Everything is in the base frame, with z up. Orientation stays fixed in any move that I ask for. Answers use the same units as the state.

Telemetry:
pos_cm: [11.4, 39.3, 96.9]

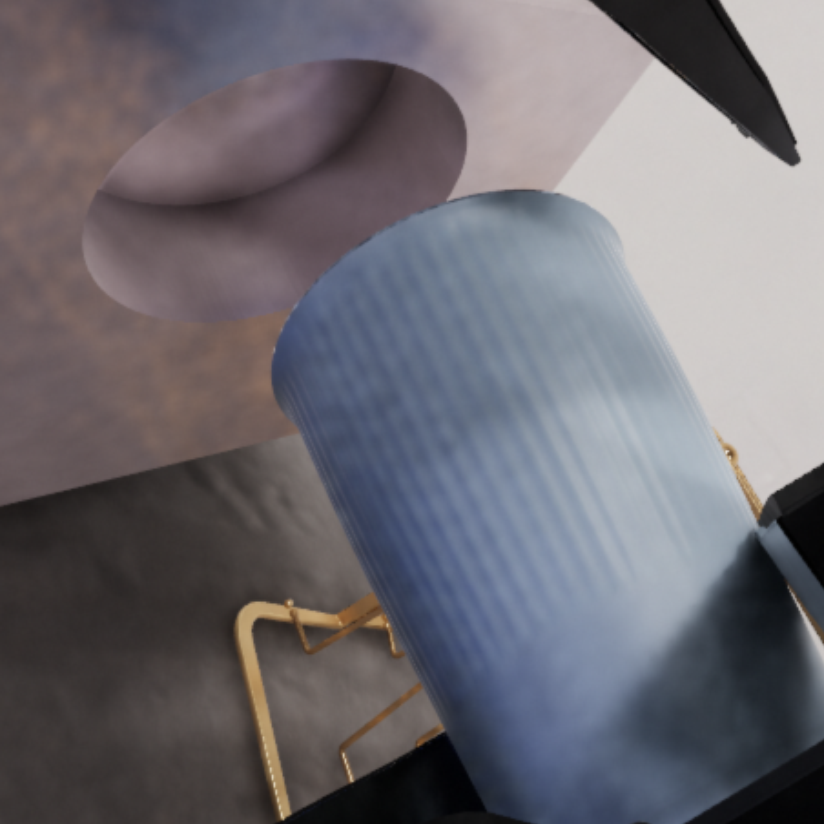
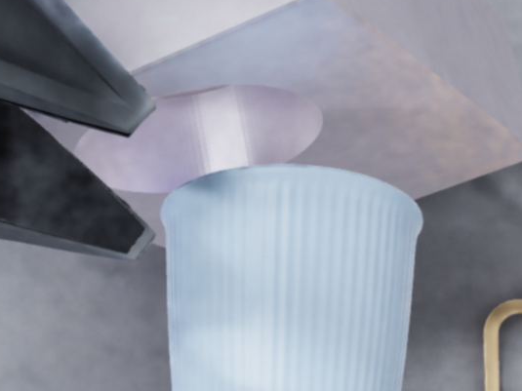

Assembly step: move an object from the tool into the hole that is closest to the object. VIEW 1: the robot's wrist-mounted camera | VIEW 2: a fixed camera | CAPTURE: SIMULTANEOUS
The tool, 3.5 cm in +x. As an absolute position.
[14.9, 39.3, 96.9]
